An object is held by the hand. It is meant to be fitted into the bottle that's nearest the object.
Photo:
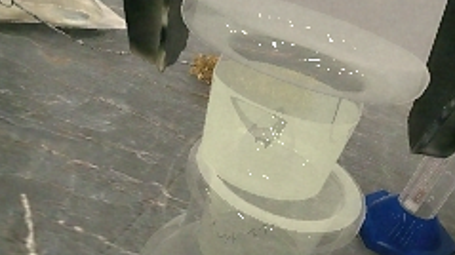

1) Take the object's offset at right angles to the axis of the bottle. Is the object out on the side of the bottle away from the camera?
No
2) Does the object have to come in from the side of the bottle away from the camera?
No
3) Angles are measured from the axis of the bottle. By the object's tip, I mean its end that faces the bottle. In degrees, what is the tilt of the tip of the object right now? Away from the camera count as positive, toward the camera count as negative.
-4°
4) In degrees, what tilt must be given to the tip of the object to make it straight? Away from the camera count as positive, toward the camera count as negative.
+4°
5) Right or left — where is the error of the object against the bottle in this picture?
Left
